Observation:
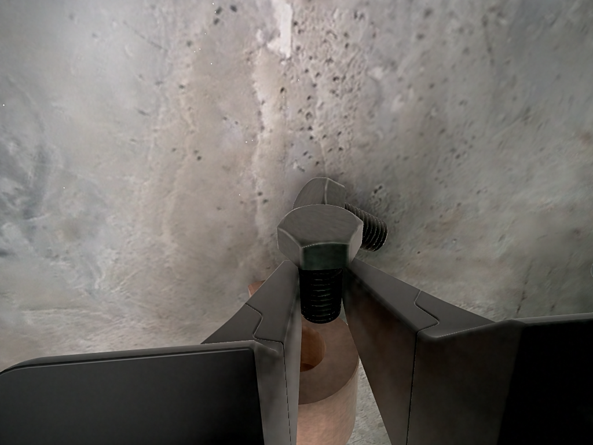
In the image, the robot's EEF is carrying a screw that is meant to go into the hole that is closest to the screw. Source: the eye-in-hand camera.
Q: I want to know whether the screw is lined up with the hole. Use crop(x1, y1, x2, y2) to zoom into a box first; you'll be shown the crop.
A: crop(230, 200, 460, 430)
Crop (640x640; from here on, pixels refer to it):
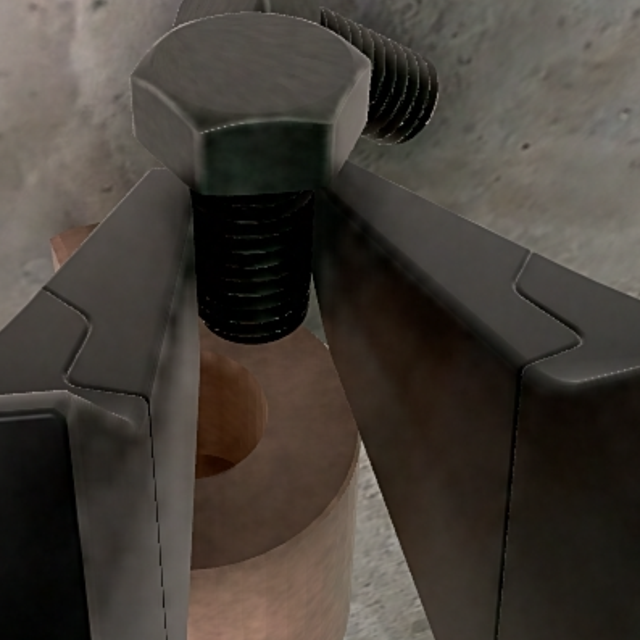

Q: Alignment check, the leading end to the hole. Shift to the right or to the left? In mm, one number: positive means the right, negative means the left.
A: -8.2

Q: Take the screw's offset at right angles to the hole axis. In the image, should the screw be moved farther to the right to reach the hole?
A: No

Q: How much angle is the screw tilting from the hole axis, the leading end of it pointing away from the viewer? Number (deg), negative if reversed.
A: 1

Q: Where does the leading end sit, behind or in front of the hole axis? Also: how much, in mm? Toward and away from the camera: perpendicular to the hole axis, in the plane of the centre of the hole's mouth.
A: 3.0 mm behind

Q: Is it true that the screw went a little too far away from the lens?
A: Yes
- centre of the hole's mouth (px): (188, 410)
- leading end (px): (252, 306)
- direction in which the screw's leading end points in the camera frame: [0.03, 0.86, 0.50]
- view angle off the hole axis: 41°
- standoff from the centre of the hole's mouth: 13.8 mm
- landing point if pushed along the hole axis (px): (253, 388)
